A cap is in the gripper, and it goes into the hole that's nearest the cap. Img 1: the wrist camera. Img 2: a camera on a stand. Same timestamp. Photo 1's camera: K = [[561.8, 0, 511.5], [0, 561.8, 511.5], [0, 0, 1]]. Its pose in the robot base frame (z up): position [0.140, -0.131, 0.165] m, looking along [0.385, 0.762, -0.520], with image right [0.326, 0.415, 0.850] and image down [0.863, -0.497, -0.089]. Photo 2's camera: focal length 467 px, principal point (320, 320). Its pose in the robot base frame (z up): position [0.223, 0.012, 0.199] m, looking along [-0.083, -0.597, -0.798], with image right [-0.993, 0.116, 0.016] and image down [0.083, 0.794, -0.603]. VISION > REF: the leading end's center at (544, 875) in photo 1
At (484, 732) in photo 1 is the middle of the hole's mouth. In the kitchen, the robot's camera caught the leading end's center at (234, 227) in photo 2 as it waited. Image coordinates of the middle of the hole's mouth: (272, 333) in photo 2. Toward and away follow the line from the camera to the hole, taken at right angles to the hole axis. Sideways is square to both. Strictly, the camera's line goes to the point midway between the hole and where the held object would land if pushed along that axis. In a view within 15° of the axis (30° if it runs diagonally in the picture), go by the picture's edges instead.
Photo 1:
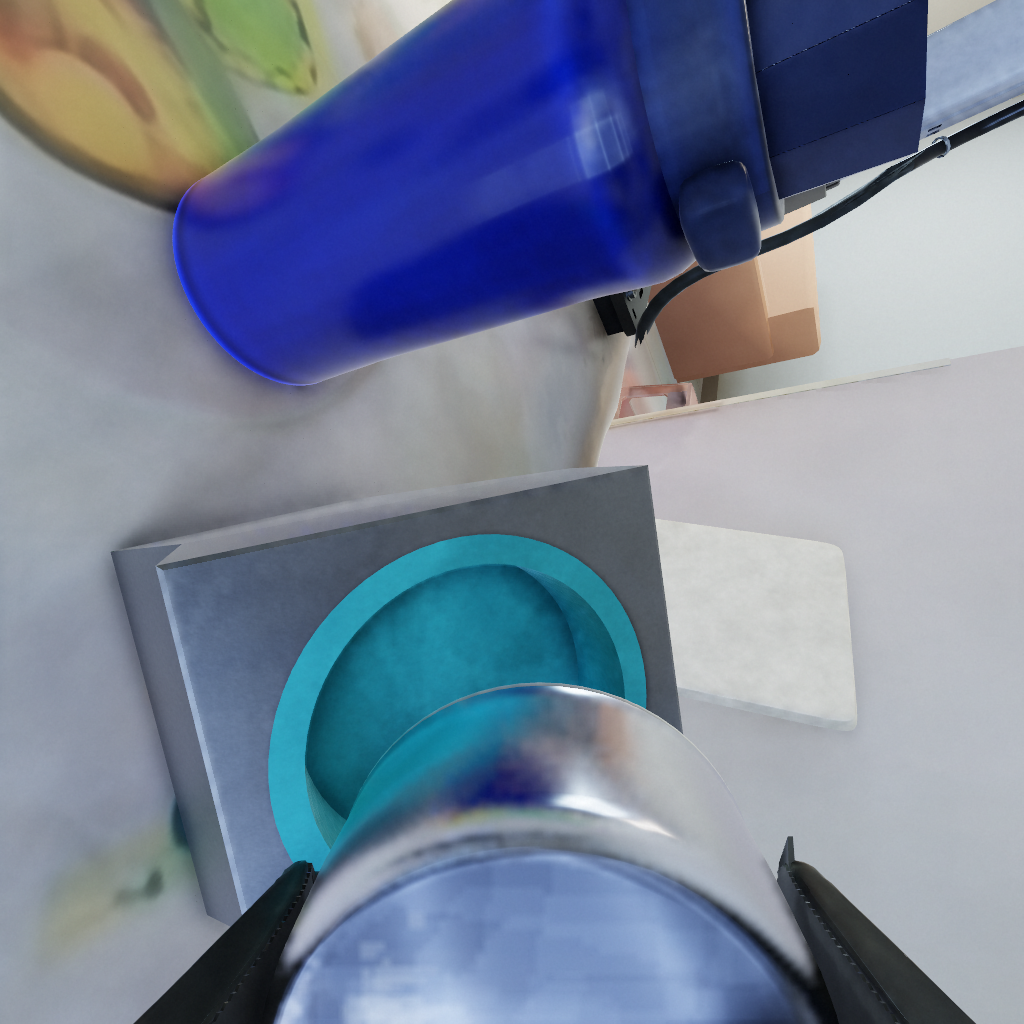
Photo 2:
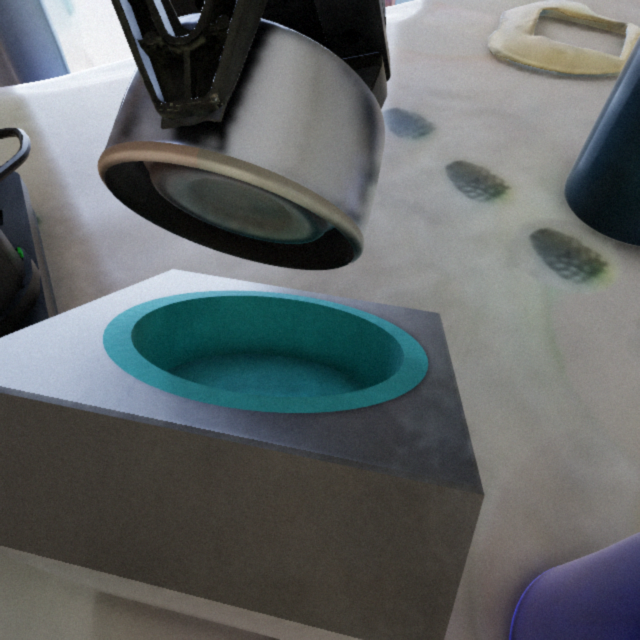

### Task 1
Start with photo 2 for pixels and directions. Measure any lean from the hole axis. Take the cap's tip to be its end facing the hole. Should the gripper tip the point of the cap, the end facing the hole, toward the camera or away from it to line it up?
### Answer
Away from it

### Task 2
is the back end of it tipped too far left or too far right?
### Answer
right

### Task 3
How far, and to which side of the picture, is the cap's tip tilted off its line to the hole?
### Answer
11° to the left

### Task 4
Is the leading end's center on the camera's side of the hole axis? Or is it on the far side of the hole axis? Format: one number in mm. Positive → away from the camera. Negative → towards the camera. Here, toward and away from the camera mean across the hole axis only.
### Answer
6

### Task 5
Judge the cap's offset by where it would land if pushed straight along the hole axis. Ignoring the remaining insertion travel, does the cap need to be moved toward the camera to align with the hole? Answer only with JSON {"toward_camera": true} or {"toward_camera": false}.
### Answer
{"toward_camera": true}

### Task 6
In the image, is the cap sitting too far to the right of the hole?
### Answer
No

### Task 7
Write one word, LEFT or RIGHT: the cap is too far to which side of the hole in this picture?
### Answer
LEFT
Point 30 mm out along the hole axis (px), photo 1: (550, 804)
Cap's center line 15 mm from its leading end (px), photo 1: (544, 949)
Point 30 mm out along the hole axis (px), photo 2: (283, 225)
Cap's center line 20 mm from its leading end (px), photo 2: (253, 159)
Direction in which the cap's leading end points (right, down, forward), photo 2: [-0.25, 0.96, -0.14]
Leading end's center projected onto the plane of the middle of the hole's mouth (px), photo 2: (227, 322)
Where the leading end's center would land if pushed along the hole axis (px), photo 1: (485, 795)
